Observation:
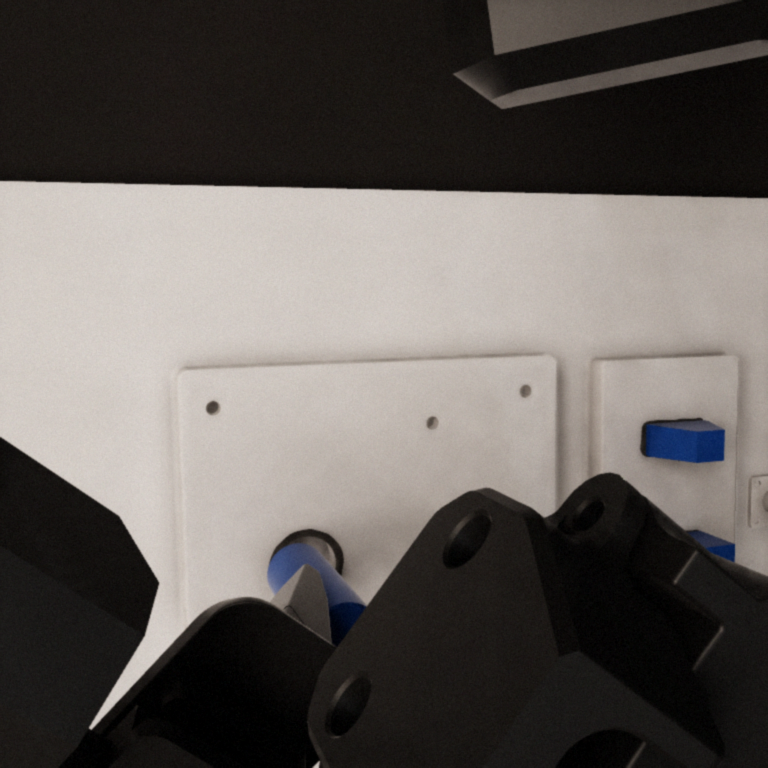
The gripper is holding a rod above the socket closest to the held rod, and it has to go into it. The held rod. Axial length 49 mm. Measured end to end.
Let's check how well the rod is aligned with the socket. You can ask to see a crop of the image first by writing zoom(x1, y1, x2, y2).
zoom(210, 480, 400, 670)
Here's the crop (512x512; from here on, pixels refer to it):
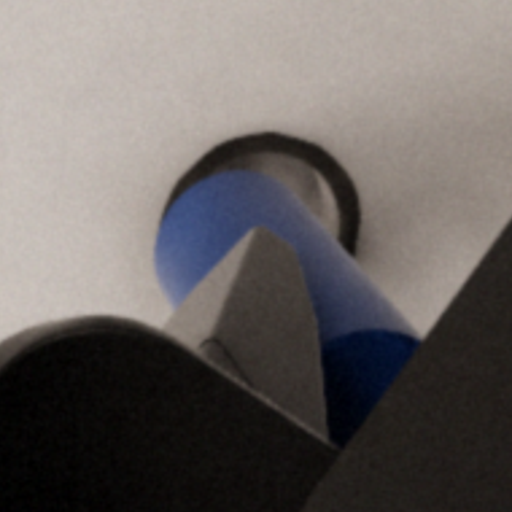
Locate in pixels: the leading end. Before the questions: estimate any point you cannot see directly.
(233, 249)
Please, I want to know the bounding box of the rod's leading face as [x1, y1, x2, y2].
[153, 169, 312, 328]
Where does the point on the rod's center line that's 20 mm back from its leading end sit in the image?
(281, 313)
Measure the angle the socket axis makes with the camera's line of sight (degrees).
21
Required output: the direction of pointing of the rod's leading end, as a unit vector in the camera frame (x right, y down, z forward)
[-0.31, -0.09, 0.95]
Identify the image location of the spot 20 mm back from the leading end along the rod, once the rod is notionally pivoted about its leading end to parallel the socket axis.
(281, 314)
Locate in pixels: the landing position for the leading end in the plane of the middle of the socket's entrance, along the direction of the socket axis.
(219, 229)
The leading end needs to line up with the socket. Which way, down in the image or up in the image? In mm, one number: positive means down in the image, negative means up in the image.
+0.9
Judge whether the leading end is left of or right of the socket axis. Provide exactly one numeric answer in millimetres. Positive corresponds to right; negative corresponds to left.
-4.2
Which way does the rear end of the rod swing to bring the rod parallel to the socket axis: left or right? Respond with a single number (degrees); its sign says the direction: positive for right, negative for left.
0
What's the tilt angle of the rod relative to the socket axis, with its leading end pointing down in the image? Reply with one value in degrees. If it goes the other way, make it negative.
0
